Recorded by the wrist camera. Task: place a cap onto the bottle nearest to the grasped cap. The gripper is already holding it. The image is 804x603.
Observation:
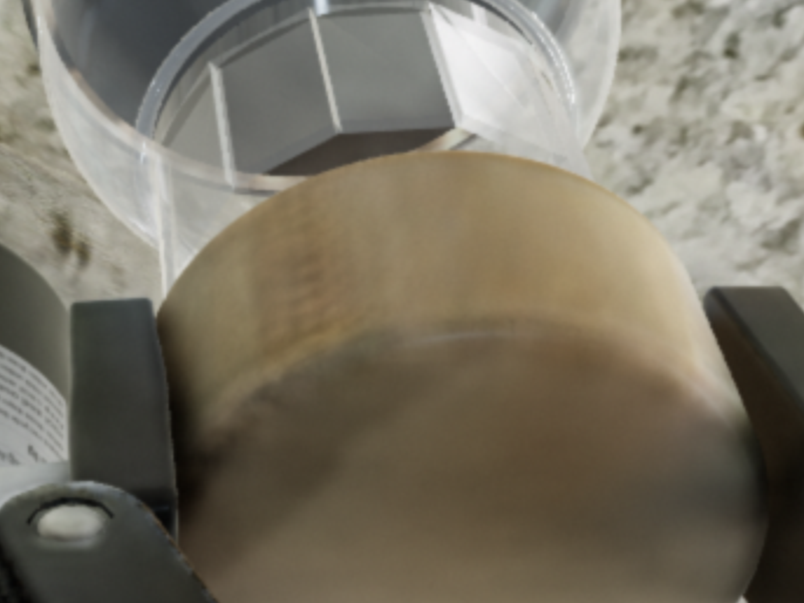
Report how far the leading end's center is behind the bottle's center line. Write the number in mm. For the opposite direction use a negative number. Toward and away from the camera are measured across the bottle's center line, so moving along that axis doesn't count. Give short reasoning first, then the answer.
Leading end at (418, 374), bottle at (388, 301)
Gap along the axis ≈ 12.7 mm
Pushed straight on, it lands at (395, 282)
Its miss has a component of 16.4 px toward the viewer
Scale that way ≈ 7.85 px/mm
Offset = 16.4 / 7.85 = 2.1 mm
Final answer: -2.1

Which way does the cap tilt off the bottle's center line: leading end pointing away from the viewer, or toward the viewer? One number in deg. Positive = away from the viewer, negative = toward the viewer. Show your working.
If it were straight, the cap would be seen about 44° from end-on
It's seen about 43° from end-on
Its tail end leans 44 - 43 = 1° toward the viewer, so its leading end points away from the viewer
Final answer: 1
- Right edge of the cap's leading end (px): (698, 313)
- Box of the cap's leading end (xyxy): [141, 146, 699, 566]
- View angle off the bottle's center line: 42 deg
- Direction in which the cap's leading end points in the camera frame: [-0.03, -0.59, 0.81]
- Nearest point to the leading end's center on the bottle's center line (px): (410, 393)
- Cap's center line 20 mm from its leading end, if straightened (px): (460, 542)
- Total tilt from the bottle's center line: 2 deg
